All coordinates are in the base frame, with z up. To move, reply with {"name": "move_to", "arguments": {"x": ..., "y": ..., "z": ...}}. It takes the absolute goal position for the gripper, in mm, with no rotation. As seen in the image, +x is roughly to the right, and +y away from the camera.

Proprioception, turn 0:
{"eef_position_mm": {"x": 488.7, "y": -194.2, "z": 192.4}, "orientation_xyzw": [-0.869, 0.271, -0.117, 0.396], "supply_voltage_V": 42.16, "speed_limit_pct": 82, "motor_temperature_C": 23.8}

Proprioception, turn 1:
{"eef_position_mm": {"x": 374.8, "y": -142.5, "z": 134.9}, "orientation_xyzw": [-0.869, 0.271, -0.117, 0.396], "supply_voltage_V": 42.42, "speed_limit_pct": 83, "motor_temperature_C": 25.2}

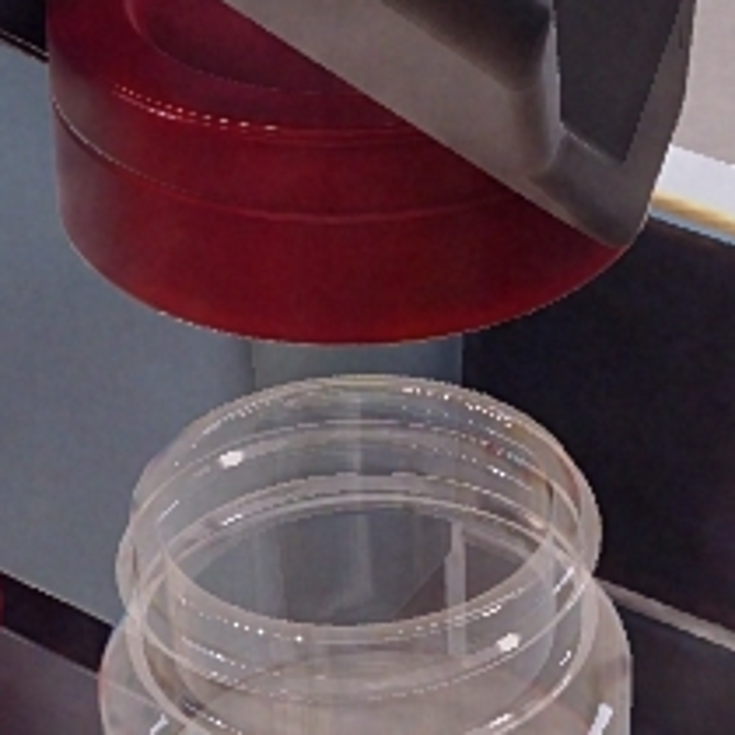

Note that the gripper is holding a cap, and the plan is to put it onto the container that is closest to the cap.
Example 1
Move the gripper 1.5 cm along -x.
{"name": "move_to", "arguments": {"x": 359.8, "y": -142.5, "z": 134.9}}
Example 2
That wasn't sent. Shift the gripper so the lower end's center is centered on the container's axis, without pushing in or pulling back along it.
{"name": "move_to", "arguments": {"x": 373.5, "y": -141.3, "z": 134.9}}
